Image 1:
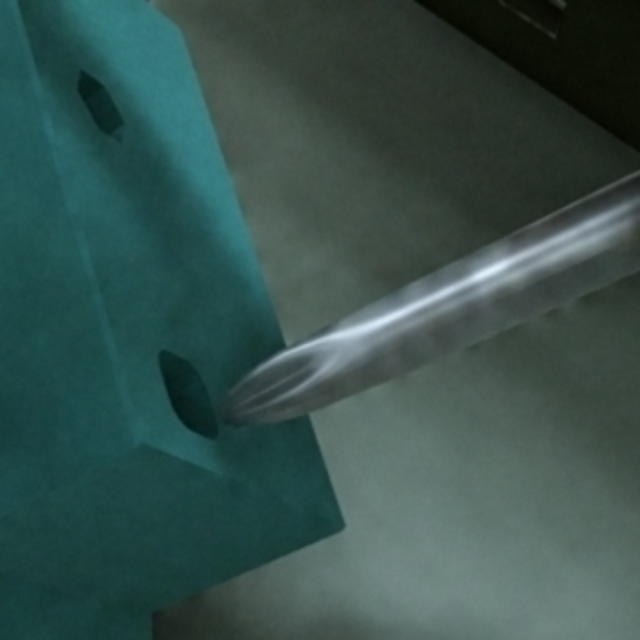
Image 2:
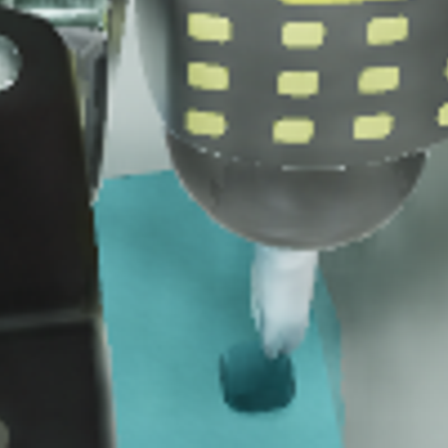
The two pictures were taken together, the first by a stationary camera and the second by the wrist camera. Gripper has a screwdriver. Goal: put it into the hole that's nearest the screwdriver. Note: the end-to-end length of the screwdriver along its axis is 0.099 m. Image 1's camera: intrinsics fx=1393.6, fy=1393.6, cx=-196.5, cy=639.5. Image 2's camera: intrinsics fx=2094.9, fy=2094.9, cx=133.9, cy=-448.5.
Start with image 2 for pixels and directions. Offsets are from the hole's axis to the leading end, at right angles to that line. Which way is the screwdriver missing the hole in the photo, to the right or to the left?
It's missing it to the right.
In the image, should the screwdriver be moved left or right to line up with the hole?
Left
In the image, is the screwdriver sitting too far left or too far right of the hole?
Right
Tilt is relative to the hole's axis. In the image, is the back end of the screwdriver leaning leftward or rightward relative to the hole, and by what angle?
Rightward, 3°
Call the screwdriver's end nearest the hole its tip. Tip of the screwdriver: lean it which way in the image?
Right
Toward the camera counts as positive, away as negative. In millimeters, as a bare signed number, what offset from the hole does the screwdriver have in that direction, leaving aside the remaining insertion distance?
-2
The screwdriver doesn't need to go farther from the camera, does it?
No, it doesn't.
